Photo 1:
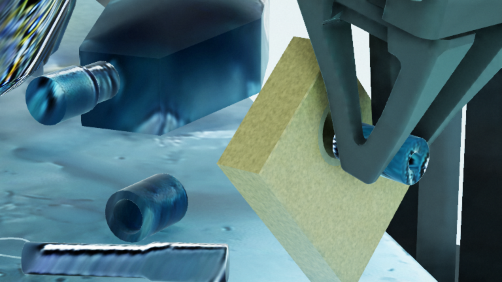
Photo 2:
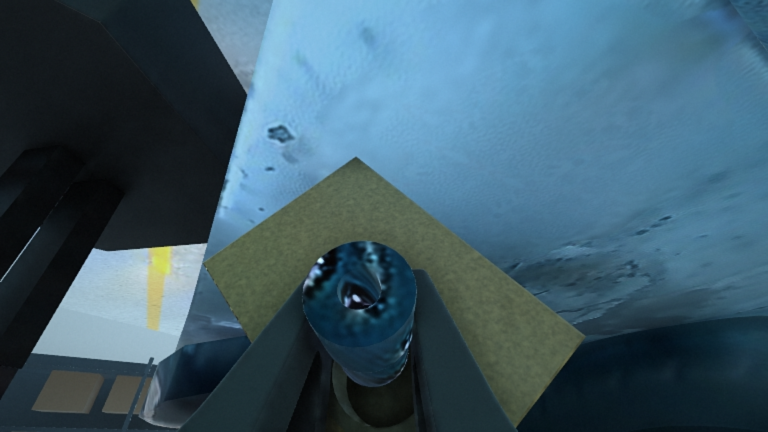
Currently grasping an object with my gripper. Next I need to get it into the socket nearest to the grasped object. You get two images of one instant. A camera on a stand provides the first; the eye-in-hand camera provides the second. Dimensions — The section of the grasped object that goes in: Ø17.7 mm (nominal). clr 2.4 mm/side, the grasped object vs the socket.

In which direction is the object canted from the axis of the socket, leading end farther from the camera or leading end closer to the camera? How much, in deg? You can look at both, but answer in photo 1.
Farther, 2°

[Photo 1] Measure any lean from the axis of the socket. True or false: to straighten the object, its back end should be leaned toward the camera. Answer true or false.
false

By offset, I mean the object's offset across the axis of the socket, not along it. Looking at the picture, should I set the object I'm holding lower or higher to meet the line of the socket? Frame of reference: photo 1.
higher

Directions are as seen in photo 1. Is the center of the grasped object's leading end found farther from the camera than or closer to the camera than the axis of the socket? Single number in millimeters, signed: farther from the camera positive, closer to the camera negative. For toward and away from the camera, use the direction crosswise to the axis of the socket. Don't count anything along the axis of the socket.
3

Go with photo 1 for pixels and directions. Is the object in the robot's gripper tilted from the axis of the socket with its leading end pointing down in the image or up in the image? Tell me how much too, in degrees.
Up, 4°
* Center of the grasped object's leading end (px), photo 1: (345, 139)
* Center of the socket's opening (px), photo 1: (340, 129)
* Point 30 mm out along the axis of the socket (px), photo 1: (407, 143)
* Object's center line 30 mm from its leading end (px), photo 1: (409, 159)
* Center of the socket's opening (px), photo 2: (380, 369)
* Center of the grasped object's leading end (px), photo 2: (373, 348)
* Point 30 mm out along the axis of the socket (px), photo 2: (358, 335)
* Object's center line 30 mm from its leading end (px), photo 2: (360, 294)
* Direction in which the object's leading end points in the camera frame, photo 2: [0.05, 0.62, 0.79]
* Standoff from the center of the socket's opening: 1 mm
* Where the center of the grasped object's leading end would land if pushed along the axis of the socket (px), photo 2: (374, 350)
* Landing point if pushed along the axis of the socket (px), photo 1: (342, 139)

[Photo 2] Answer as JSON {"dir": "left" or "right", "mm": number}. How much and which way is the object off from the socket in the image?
{"dir": "left", "mm": 1}

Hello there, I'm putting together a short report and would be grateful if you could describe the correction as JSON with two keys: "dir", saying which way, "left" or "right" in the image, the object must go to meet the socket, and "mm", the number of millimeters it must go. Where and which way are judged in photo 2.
{"dir": "right", "mm": 1}

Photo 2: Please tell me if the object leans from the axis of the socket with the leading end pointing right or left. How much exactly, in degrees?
Left, 3°

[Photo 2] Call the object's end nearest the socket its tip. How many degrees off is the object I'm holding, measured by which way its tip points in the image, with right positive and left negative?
-3°
